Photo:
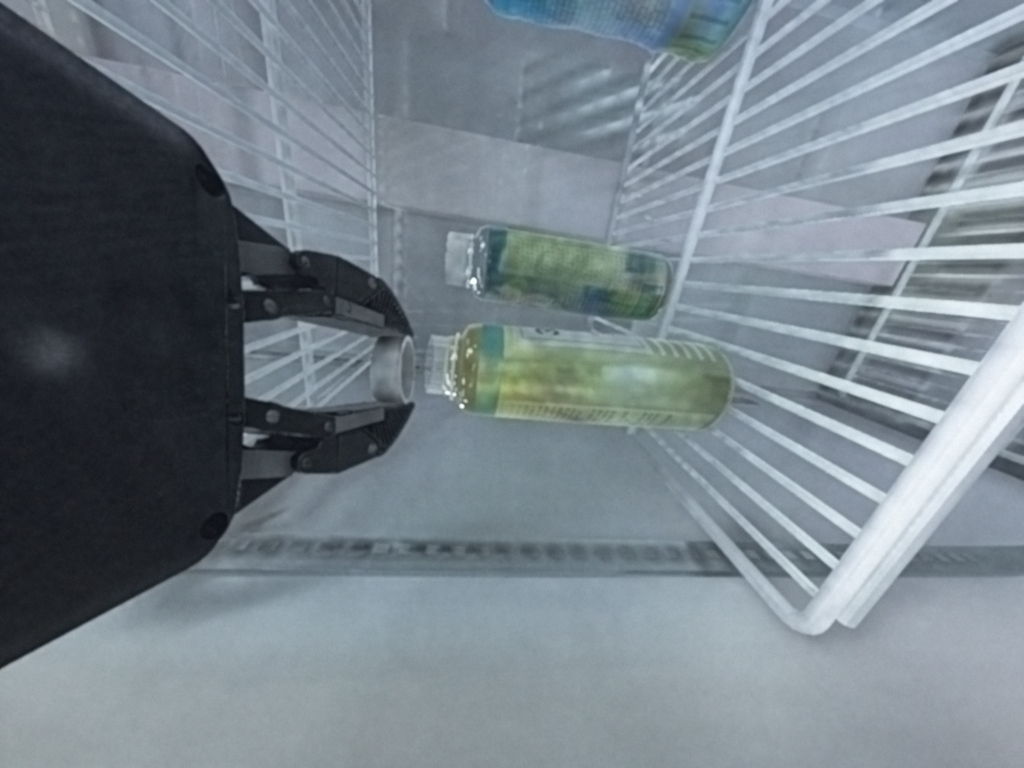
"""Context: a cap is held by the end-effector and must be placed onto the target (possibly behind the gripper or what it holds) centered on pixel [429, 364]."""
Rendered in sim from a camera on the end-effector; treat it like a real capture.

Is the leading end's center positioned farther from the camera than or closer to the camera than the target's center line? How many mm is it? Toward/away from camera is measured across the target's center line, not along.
Unclear from this view: probably between 0.0 mm and 18.0 mm farther. I'd look again from closer, or from another side.
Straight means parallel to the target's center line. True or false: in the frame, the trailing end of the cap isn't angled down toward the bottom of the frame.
False
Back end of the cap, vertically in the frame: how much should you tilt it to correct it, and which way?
3°, up
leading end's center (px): (408, 370)
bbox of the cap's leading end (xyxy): [400, 336, 414, 403]
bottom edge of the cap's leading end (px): (407, 403)
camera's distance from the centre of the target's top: 18.3 cm
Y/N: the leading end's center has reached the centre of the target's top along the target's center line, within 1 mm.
no
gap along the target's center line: 12.2 mm
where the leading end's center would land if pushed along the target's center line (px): (429, 372)
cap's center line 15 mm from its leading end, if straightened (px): (381, 367)
